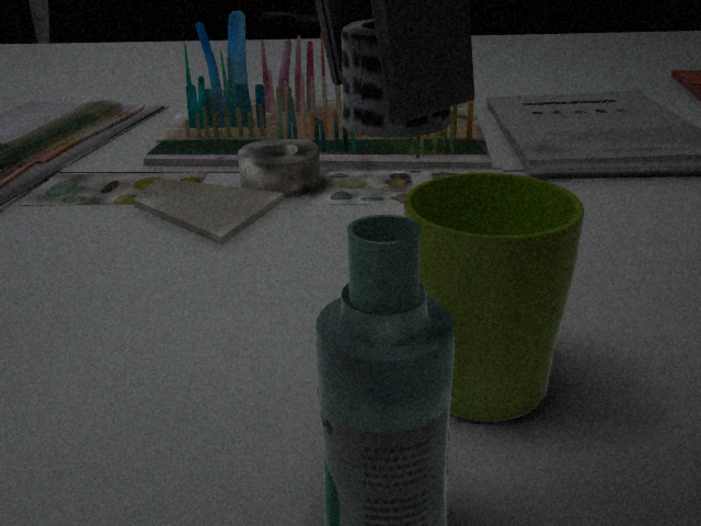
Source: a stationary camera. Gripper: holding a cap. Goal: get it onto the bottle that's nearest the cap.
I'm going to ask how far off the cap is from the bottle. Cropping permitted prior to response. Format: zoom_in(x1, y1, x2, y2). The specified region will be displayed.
zoom_in(290, 90, 500, 300)
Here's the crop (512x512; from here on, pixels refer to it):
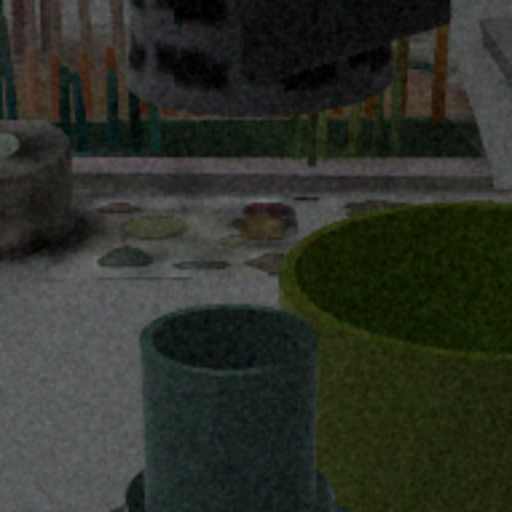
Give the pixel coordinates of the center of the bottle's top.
[228, 337]
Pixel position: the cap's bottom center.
[259, 77]
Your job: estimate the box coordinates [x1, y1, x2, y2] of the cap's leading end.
[126, 42, 395, 117]
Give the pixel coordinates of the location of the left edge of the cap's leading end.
[126, 80]
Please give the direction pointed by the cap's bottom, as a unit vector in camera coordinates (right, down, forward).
[0.04, 0.89, 0.46]
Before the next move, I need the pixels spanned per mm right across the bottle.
8.9
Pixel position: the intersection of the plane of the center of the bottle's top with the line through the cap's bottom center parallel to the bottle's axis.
[259, 347]
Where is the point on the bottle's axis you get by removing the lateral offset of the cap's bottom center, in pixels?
[226, 70]
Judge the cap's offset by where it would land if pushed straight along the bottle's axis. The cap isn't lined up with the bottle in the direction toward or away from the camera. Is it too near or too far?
Too near
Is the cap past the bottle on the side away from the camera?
No
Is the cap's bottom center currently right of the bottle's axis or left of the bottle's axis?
right
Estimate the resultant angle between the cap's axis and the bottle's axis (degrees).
1°
